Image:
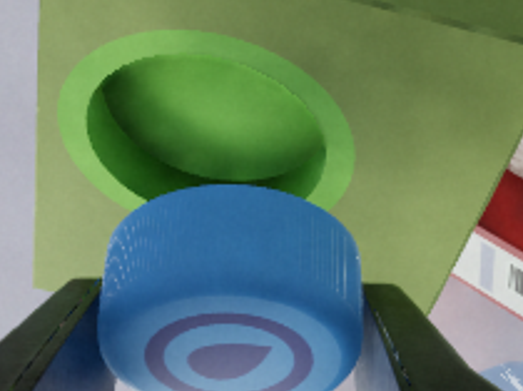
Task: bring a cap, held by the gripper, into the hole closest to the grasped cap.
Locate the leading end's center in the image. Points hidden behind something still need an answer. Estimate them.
(234, 266)
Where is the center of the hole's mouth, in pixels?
(205, 144)
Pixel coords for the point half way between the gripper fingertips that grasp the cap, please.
(234, 269)
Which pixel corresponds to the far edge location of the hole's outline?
(189, 217)
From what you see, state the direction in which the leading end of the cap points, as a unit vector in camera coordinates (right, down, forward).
[0.00, -0.75, 0.66]
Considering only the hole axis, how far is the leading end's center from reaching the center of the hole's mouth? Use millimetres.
19 mm
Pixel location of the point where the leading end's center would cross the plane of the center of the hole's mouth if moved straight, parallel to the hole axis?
(257, 161)
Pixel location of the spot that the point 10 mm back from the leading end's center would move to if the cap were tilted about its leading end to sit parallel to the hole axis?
(220, 330)
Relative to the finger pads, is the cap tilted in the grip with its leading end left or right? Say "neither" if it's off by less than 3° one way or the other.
neither
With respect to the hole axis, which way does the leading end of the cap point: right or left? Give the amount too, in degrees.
7° left
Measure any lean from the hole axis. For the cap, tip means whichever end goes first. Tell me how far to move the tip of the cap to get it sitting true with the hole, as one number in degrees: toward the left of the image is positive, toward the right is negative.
-7°
